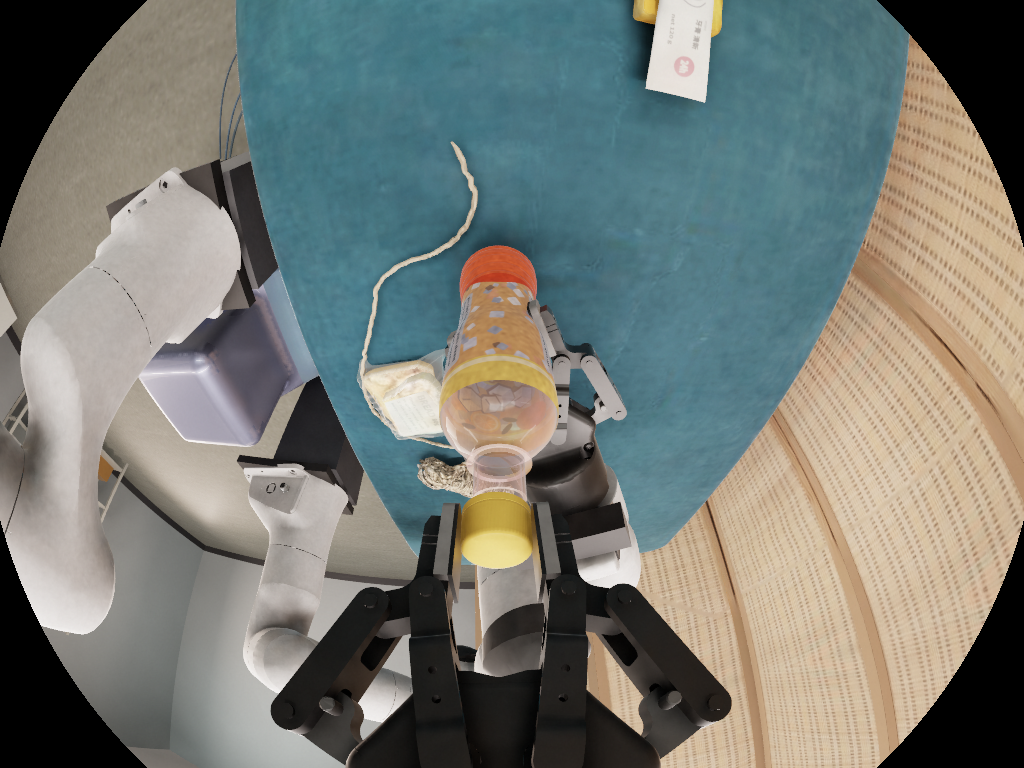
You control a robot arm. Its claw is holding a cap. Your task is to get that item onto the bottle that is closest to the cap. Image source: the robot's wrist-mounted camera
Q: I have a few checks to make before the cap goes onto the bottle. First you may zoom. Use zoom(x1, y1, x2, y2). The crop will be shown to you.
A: zoom(440, 460, 560, 580)
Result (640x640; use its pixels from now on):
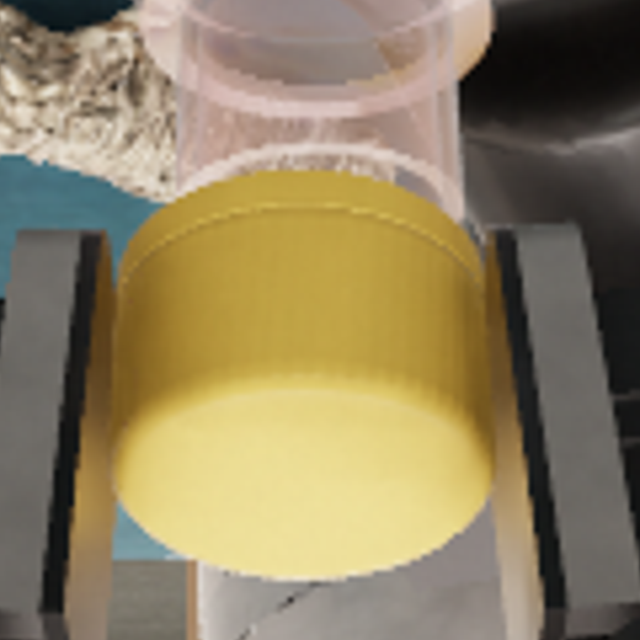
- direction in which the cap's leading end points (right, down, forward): [-0.03, -0.50, 0.86]
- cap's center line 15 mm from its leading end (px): (302, 435)
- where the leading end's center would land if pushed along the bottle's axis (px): (299, 201)
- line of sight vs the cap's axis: 51 degrees
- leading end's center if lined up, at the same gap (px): (321, 304)
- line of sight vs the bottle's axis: 62 degrees

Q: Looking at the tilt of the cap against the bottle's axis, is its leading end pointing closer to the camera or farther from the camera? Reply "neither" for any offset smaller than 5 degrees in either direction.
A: farther
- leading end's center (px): (301, 291)

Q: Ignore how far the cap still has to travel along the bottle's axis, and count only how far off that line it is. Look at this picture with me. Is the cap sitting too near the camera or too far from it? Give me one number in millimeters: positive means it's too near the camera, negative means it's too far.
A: +2.6 mm

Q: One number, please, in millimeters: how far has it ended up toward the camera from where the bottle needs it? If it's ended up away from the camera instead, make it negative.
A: +2.6 mm
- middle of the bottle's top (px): (318, 214)

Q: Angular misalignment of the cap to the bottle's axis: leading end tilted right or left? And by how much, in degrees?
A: 1 degree right

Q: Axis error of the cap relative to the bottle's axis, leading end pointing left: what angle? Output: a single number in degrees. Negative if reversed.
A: -1
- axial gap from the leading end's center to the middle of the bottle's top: 8.7 mm
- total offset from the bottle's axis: 3.1 mm
